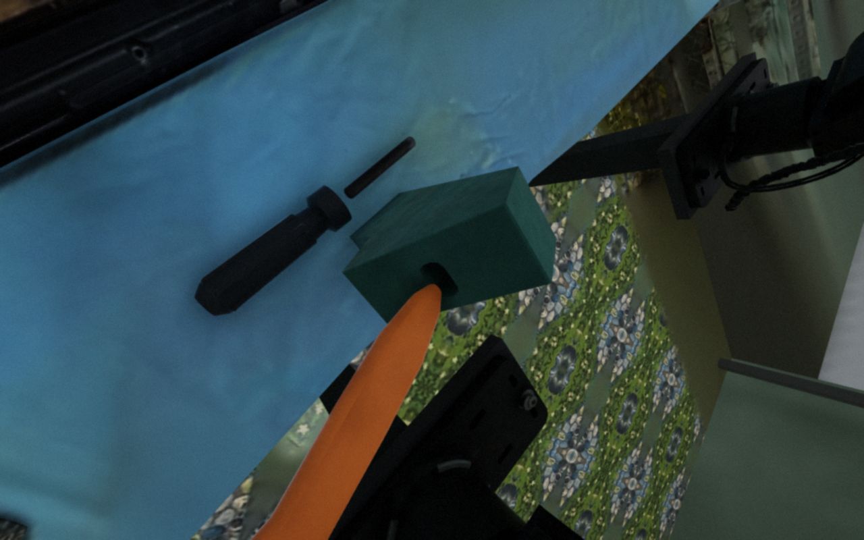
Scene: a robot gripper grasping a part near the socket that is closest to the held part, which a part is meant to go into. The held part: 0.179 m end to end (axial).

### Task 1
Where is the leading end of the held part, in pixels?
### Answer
(434, 289)
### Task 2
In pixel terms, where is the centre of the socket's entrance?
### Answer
(439, 280)
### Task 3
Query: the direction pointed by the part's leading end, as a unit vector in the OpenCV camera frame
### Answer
[0.39, -0.64, 0.66]
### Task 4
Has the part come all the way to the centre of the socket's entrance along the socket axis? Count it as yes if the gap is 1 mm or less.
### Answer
Yes
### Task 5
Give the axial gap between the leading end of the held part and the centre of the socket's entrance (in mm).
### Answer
0.6 mm
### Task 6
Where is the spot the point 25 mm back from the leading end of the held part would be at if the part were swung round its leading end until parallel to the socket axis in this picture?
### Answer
(410, 340)
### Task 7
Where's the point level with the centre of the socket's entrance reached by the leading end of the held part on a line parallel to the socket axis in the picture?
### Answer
(434, 288)
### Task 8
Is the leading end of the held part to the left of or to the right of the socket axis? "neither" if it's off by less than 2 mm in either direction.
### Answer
neither
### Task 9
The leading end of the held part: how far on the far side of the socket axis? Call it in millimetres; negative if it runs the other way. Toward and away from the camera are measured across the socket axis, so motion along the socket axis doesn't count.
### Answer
4.9
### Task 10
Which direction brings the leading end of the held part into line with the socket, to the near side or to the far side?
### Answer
Near side
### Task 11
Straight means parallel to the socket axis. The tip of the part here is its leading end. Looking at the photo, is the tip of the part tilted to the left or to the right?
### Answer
To the right.
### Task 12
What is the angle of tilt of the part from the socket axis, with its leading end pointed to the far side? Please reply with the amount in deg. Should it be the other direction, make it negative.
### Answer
-5
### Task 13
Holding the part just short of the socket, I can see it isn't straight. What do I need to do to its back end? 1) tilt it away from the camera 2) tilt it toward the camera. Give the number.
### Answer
2
